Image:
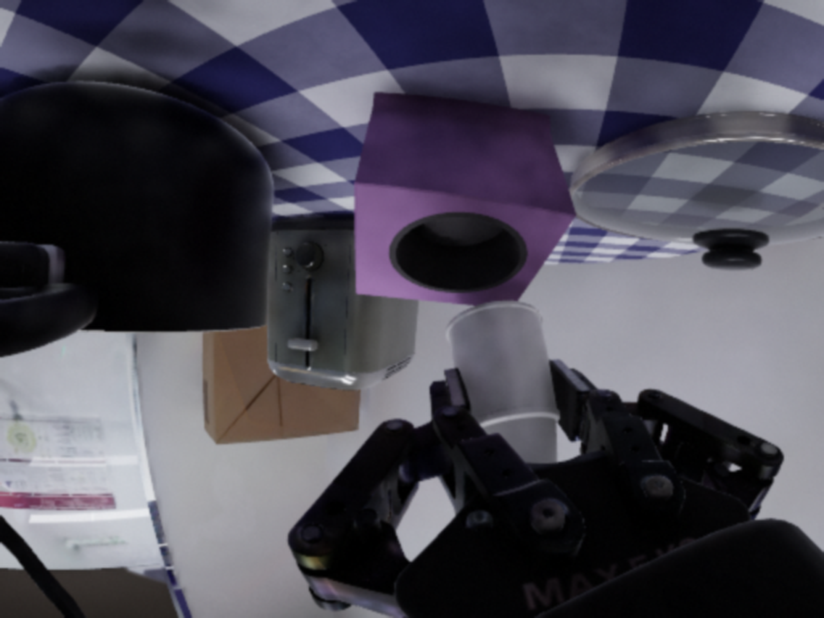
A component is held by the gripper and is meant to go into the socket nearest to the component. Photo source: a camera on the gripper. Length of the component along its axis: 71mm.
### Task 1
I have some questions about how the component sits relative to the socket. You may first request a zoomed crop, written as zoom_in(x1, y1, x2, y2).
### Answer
zoom_in(290, 150, 690, 550)
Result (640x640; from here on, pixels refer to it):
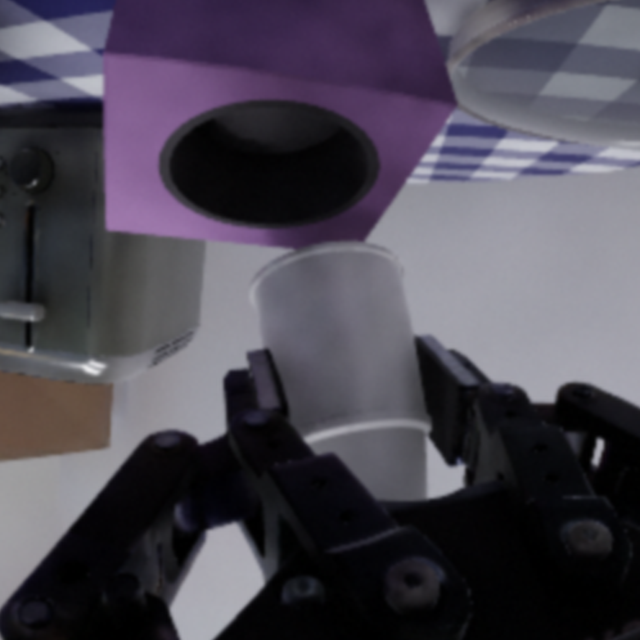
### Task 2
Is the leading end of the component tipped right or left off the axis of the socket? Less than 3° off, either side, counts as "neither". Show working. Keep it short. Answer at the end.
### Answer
Leading end at [326, 283]
50 mm back along its center line: [355, 449]
If it were straight, that would be at [332, 453]
The difference has a component of 21.9 px right
At about 3.8 px/mm, that's 21.9 / 3.8 = 5.8 mm
Its tail end leans asin(5.8 / 50) = 7° that way, so its leading end points left
=> Left
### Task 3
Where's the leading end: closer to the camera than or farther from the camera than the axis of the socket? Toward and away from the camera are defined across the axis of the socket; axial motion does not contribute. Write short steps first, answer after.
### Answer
Leading end at [326, 283], socket at [269, 173]
Gap along the axis ≈ 16.2 mm
Pushed straight in, it lands at [324, 235]
Its miss has a component of 64.3 px farther from the camera
Scale that way ≈ 1.93 px/mm
Offset = 64.3 / 1.93 = 33.3 mm
=> Farther
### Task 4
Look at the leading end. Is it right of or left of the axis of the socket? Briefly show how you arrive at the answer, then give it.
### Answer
Leading end at [326, 283], socket at [269, 173]
Gap along the axis ≈ 16.2 mm
Pushed straight in, it lands at [324, 235]
Its miss has a component of 51.2 px right
Scale that way ≈ 3.52 px/mm
Offset = 51.2 / 3.52 = 14.5 mm
=> Right
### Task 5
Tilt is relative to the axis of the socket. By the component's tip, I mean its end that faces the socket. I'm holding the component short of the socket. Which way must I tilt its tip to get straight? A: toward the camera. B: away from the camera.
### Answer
A
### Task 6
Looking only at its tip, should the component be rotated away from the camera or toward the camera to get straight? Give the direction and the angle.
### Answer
Toward the camera, 4°
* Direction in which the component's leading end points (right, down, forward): [-0.05, -0.83, 0.55]
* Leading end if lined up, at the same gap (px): [270, 226]
